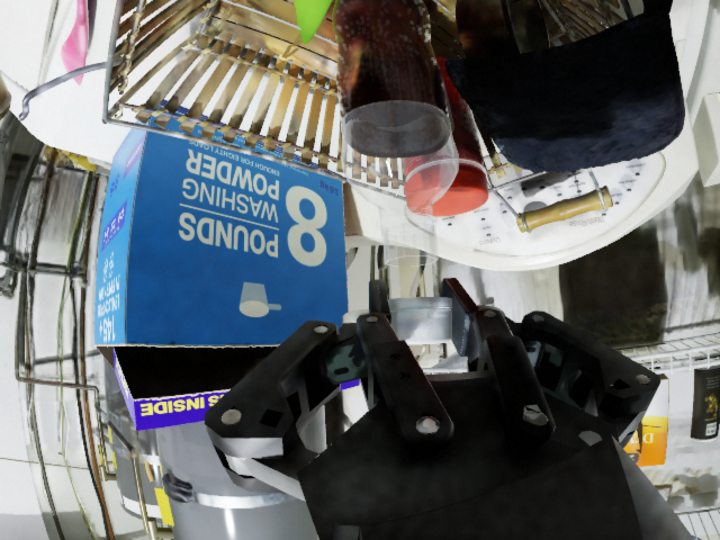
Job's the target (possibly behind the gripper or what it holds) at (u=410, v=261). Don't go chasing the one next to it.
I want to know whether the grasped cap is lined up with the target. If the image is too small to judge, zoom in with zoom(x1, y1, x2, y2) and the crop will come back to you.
zoom(320, 240, 470, 390)
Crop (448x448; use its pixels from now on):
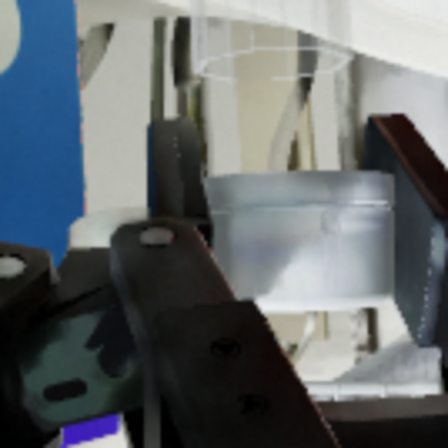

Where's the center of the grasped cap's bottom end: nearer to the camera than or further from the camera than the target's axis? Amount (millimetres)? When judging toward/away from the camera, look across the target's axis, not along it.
Can't tell exactly from this view: somewhere between 16.0 mm nearer and 5.0 mm nearer. A closer look or another angle would help.

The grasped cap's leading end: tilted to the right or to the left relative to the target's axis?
right

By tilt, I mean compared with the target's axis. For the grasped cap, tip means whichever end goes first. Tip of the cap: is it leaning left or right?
Right.

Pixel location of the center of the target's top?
(271, 65)

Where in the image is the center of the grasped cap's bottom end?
(292, 179)

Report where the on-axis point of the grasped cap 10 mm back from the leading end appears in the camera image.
(294, 244)

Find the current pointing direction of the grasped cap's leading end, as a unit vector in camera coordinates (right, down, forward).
[-0.01, -0.99, 0.17]

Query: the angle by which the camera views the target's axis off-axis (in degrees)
78

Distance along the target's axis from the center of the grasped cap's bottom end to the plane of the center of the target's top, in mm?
19.1 mm

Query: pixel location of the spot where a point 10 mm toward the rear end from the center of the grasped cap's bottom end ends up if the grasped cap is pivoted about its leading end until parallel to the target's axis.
(295, 244)

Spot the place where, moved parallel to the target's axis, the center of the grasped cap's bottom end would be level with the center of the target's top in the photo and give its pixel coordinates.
(284, 56)
